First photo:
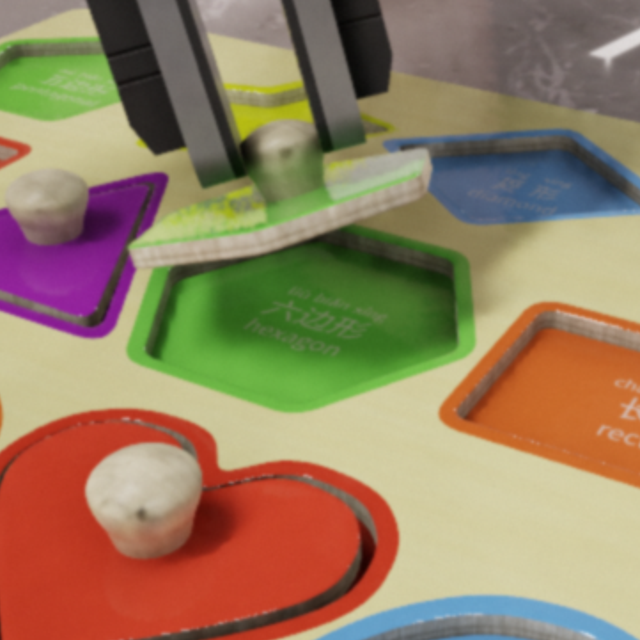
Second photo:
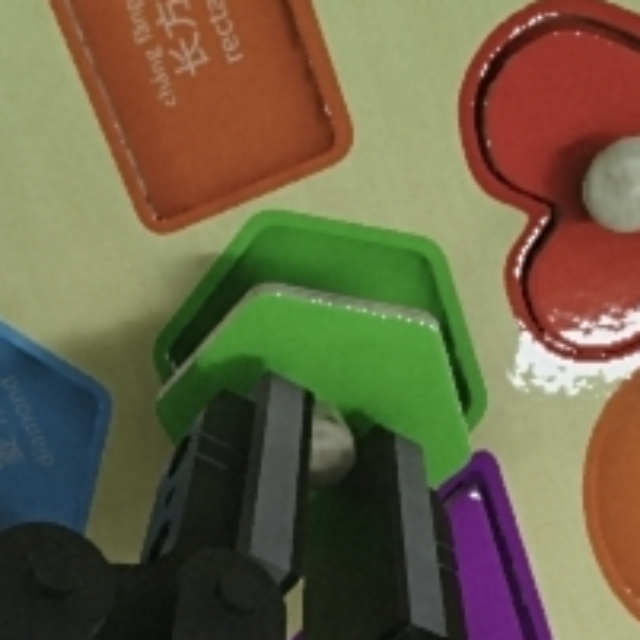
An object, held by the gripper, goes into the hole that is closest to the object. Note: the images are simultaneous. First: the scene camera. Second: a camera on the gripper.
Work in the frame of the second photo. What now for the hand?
Swing the object's rear end 22 deg up in the image, pivoting on its leading end. Shift the object 3.6 mm up in the image. Then push it straight in.
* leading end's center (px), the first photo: (291, 216)
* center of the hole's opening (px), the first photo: (308, 302)
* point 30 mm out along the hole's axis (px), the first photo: (296, 127)
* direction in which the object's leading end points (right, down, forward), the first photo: [0.24, 0.93, 0.27]
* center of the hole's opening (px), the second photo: (319, 378)
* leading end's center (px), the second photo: (315, 419)
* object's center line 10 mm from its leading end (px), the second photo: (315, 458)
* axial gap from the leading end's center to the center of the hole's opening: 13.8 mm
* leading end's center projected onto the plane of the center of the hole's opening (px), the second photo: (316, 399)
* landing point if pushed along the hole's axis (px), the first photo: (297, 292)
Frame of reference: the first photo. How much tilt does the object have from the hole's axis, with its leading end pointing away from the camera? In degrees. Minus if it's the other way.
-18
